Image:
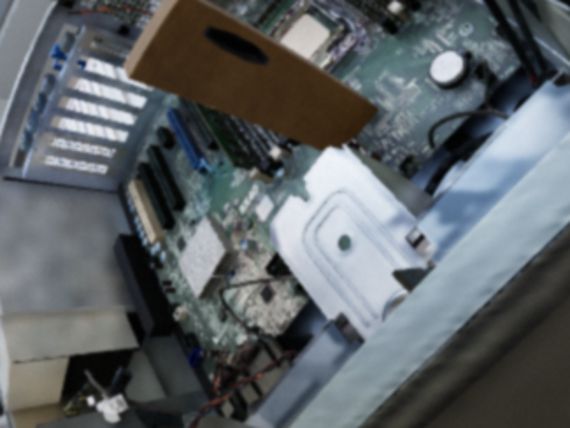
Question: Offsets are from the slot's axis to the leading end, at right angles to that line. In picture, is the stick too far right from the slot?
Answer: No

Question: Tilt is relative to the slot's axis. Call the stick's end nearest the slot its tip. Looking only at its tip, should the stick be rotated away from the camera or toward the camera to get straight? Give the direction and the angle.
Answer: Away from the camera, 7°

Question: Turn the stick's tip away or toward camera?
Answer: away
